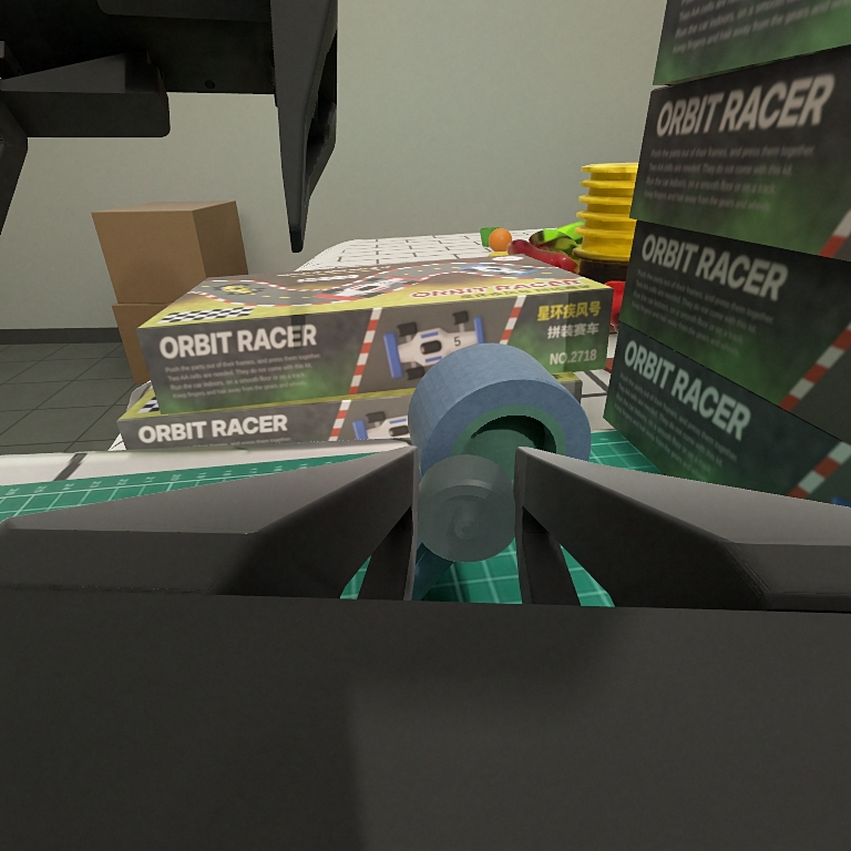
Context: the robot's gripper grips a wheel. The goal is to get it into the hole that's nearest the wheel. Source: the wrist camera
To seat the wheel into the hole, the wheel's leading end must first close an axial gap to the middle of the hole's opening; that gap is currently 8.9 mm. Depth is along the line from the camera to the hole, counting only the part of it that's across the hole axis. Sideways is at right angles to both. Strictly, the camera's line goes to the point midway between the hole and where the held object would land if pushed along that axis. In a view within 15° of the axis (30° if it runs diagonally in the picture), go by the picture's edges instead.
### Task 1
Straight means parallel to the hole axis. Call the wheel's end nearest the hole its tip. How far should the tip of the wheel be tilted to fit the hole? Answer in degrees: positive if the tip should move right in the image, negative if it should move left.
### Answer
-11°

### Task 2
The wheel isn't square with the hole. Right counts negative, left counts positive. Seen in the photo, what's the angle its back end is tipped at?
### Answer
11°
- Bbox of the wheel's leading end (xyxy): [418, 452, 514, 532]
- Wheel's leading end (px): (465, 494)
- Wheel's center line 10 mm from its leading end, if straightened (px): (477, 522)
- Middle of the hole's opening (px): (508, 460)
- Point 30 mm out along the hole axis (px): (557, 542)

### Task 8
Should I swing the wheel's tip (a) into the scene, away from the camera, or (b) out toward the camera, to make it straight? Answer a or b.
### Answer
b
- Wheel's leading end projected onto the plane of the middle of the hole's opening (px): (457, 472)
